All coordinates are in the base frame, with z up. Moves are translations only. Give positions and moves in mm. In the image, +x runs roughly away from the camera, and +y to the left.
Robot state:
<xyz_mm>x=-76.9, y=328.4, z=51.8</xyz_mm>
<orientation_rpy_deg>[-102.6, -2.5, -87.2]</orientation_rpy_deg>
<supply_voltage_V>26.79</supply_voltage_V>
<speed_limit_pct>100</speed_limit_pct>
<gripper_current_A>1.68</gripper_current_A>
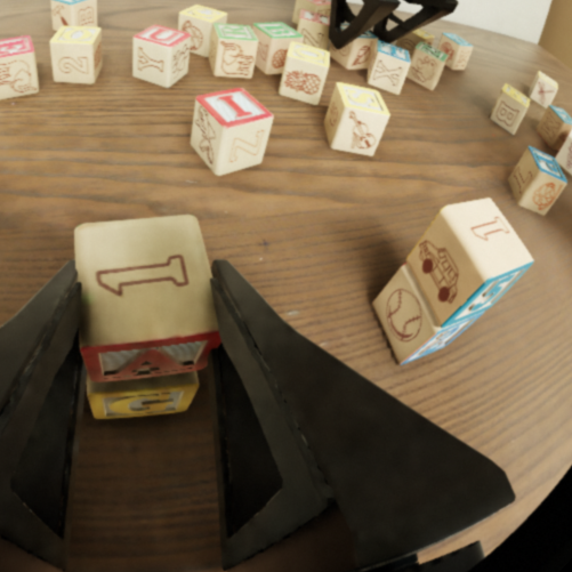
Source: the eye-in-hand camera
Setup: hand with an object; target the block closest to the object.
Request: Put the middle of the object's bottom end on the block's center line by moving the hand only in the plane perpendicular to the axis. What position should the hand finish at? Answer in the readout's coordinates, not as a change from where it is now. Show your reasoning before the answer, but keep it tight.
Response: Now at x=-76.9, y=328.4, z=51.8
Move by x=-2.7, y=0.4, z=0.0
x: -76.9 - 2.7 = -79.6
y: 328.4 + 0.4 = 328.8
z: 51.8 + 0.0 = 51.8
=> x=-79.6, y=328.8, z=51.8
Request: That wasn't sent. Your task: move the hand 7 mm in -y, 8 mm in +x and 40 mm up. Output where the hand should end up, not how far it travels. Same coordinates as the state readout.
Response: x=-68.9, y=321.4, z=91.8
